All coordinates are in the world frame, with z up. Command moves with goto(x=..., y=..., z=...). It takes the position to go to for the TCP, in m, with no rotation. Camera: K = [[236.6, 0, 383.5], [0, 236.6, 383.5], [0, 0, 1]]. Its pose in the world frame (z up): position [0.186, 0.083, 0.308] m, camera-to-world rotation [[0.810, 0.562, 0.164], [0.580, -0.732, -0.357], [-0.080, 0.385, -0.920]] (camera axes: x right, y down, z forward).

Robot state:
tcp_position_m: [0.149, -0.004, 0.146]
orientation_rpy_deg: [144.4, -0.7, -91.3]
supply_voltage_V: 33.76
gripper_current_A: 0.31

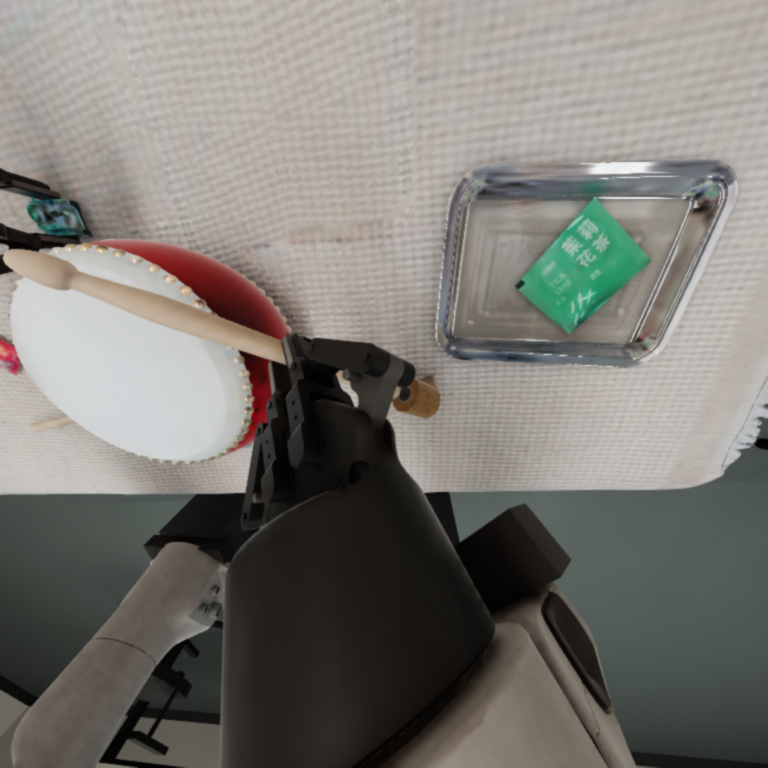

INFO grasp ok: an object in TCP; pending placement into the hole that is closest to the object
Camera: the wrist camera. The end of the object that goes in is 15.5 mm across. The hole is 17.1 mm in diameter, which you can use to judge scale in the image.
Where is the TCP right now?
[0.149, -0.004, 0.146]
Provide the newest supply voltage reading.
33.76 V
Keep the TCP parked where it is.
goto(x=0.149, y=-0.004, z=0.146)
